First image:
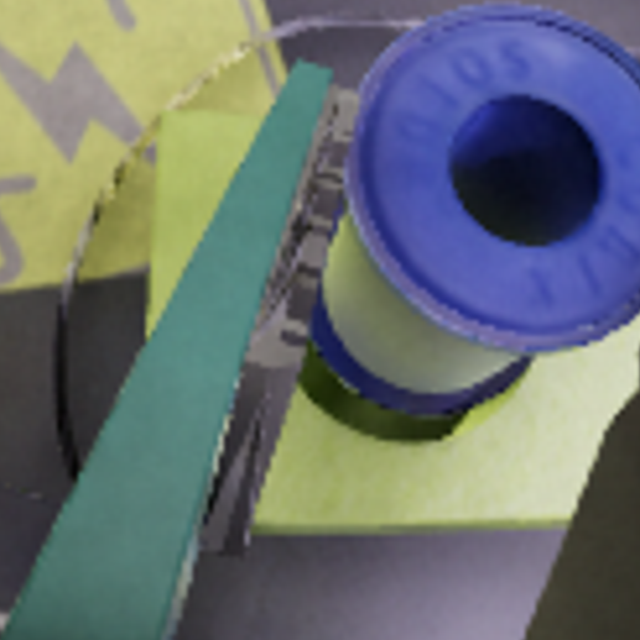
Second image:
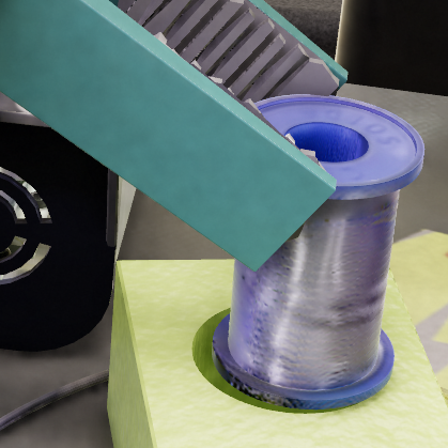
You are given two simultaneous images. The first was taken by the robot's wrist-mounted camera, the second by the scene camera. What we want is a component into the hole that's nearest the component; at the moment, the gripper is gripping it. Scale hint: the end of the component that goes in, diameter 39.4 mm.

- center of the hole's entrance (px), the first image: [409, 305]
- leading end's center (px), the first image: [426, 289]
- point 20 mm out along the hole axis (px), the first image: [439, 268]
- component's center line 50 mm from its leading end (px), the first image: [520, 180]
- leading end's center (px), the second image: [303, 356]
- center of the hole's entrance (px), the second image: [290, 354]
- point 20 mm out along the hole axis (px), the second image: [300, 277]
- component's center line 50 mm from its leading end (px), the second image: [322, 151]
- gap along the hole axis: 1 mm
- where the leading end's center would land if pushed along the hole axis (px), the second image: [302, 361]
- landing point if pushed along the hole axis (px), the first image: [424, 291]
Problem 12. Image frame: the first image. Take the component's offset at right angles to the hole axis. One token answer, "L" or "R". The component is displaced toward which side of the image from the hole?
R
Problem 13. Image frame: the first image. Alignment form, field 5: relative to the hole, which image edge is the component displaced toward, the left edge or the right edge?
Right edge
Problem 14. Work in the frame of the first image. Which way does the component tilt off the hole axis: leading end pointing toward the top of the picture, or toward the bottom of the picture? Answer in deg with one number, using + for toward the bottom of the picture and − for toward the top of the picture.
-2
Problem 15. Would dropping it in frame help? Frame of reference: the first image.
Yes
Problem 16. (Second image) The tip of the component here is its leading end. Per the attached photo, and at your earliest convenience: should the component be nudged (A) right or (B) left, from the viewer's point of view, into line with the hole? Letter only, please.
B
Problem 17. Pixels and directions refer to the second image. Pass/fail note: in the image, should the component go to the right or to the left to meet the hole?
To the left
